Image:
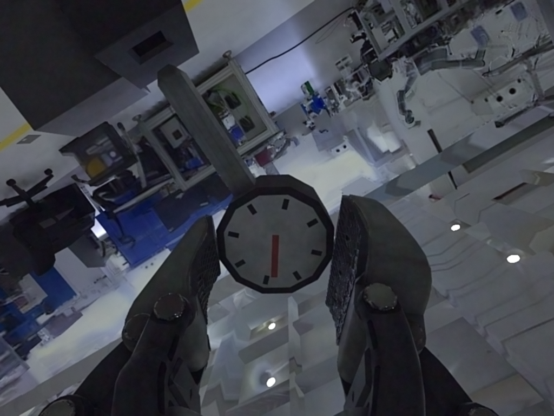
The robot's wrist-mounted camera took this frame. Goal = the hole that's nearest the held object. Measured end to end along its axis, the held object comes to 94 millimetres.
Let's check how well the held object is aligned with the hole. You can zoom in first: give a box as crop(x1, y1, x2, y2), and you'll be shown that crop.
crop(100, 0, 250, 150)
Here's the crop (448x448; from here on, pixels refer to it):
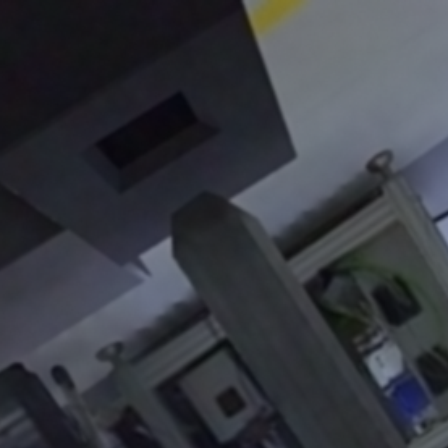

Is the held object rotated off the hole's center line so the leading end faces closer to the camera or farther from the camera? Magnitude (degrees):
4° closer

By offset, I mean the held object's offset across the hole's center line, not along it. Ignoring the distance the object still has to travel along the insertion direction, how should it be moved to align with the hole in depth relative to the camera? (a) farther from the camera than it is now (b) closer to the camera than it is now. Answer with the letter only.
b

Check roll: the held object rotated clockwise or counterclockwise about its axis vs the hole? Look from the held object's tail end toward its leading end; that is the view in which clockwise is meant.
counterclockwise

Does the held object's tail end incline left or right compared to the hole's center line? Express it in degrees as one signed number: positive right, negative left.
1

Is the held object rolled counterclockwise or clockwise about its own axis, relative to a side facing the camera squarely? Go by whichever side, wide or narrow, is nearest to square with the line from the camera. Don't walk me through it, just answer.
counterclockwise

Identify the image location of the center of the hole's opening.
(154, 141)

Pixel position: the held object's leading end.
(194, 204)

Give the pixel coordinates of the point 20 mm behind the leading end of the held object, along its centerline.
(297, 358)

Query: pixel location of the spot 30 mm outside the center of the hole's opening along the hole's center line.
(318, 393)

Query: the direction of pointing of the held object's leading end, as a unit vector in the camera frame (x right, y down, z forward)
[-0.53, -0.81, -0.27]

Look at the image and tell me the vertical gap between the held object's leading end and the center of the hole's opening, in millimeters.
4

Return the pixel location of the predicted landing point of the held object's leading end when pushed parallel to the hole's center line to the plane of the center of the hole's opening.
(172, 171)
